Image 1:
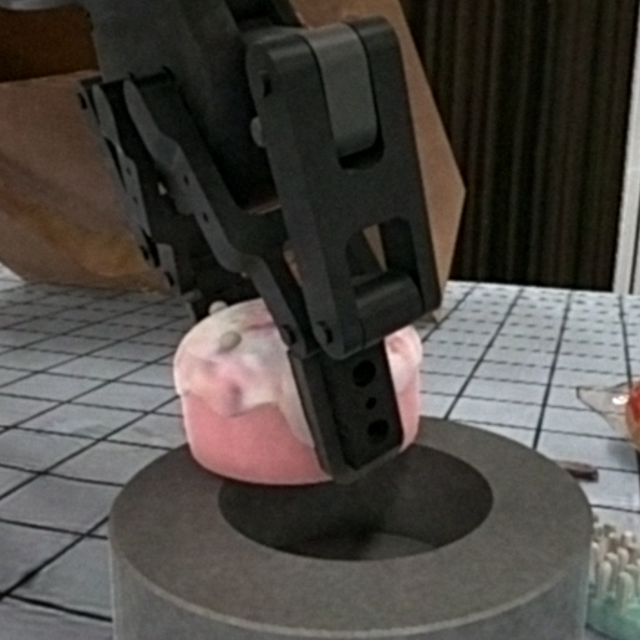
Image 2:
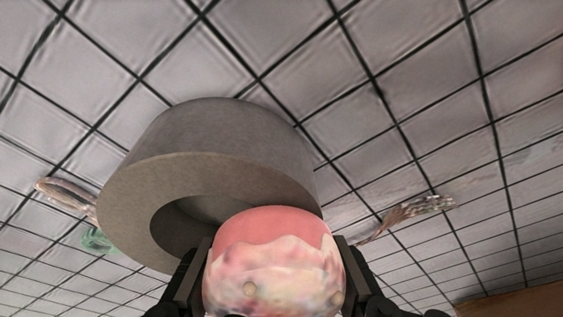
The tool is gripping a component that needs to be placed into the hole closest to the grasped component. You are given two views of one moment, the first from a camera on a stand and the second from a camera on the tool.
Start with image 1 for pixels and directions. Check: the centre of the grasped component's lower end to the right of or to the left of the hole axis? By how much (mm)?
13.8 mm left

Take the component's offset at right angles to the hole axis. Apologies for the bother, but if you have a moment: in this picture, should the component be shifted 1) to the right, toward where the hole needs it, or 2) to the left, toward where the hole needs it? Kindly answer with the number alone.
1
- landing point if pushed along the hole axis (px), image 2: (273, 238)
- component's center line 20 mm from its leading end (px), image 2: (274, 279)
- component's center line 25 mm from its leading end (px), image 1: (300, 353)

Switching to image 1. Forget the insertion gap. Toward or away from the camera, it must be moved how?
Toward the camera

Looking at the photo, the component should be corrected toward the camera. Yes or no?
Yes
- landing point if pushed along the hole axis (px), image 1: (306, 446)
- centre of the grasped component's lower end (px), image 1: (307, 436)
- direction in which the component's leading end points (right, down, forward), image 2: [-0.04, -0.57, 0.82]
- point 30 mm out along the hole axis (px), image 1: (360, 375)
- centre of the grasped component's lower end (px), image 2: (273, 243)

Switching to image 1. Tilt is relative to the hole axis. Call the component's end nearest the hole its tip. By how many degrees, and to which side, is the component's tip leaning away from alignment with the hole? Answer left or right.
4 degrees, right
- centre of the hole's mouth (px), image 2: (216, 237)
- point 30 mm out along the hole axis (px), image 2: (205, 296)
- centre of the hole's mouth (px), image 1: (357, 488)

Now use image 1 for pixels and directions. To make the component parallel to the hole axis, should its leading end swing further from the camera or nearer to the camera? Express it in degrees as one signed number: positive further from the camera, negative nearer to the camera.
-2

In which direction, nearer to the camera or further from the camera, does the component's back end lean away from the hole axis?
nearer

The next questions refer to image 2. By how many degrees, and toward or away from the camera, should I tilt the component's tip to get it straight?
5 degrees, toward the camera.

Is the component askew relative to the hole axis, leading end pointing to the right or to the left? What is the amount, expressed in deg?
0 degrees
